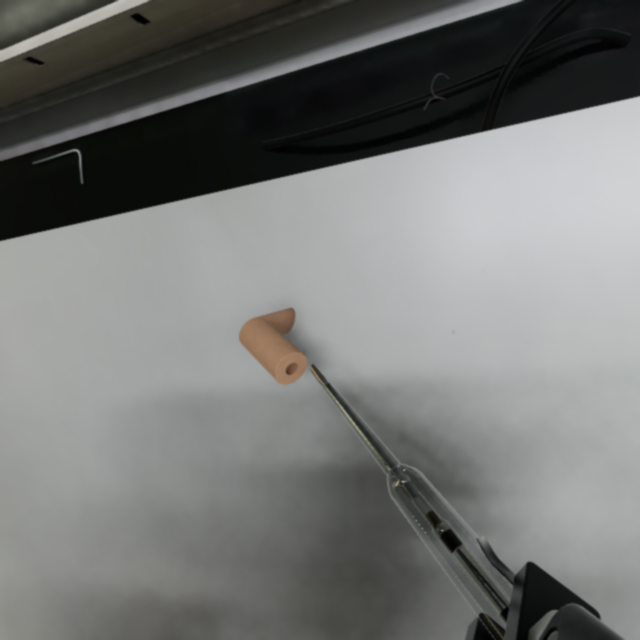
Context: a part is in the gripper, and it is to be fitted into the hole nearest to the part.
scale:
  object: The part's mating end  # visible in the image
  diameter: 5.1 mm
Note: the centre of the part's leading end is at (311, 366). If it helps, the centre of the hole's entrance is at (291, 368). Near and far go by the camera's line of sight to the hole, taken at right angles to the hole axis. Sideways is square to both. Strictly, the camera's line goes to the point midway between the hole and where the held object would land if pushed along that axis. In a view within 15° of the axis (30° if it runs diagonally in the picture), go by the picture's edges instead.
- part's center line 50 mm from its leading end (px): (377, 448)
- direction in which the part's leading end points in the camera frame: [-0.52, -0.56, 0.65]
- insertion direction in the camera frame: [-0.57, -0.45, 0.68]
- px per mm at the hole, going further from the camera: 1.5
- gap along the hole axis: 2.5 mm
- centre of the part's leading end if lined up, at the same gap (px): (294, 371)
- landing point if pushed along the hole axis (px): (308, 363)
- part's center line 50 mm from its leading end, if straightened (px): (385, 435)

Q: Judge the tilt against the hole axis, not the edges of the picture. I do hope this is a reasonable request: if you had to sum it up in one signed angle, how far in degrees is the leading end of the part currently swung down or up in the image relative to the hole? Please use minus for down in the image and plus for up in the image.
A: +7°

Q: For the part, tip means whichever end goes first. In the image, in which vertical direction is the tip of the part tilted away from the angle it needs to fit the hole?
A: Up

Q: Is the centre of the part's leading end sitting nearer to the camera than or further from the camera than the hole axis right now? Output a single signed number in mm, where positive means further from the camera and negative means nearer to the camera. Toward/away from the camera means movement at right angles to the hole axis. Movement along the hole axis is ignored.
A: 5.4
